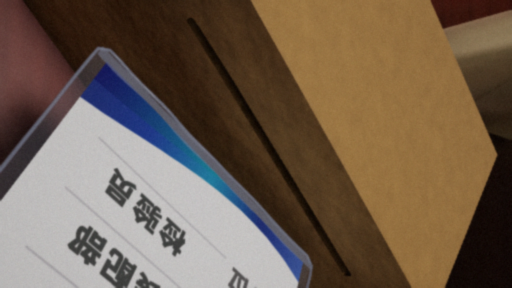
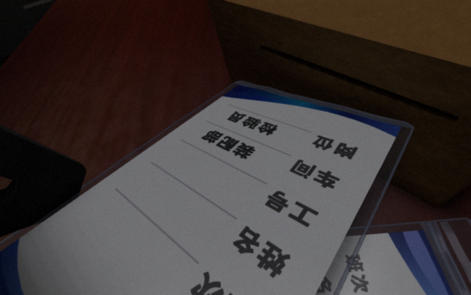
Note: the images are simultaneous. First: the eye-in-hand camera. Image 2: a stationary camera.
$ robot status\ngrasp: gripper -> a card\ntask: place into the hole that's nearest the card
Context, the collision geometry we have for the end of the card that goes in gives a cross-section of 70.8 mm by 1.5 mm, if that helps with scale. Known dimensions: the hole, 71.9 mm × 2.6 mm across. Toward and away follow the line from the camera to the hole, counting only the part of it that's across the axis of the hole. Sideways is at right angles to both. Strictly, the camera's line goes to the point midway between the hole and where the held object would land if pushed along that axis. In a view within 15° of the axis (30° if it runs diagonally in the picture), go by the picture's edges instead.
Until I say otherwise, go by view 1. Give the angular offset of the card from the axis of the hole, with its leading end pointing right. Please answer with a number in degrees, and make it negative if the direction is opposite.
-12.8
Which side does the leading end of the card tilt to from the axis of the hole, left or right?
Left
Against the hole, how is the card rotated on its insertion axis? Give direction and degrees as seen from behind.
Anticlockwise 6.3°
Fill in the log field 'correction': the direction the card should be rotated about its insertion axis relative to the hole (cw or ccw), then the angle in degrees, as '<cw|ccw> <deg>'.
cw 6.3
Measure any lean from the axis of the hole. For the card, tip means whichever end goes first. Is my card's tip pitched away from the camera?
Yes.
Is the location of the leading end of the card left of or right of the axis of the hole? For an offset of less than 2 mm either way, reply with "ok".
Left
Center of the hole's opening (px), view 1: [277, 160]
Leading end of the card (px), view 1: [218, 162]
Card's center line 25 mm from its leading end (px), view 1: [180, 251]
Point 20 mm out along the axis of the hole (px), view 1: [229, 222]
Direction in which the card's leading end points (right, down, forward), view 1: [0.24, -0.64, 0.73]
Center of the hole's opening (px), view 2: [337, 74]
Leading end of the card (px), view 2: [308, 97]
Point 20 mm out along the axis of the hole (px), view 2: [302, 110]
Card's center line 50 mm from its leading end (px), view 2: [222, 182]
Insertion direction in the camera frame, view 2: [0.69, -0.67, 0.27]
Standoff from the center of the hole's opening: 7.3 mm
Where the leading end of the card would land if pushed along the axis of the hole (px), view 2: [319, 86]
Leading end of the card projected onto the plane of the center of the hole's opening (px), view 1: [236, 142]
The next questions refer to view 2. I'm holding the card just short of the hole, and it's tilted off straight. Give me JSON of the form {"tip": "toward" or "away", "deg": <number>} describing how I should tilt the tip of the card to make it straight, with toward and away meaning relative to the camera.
{"tip": "toward", "deg": 15.8}
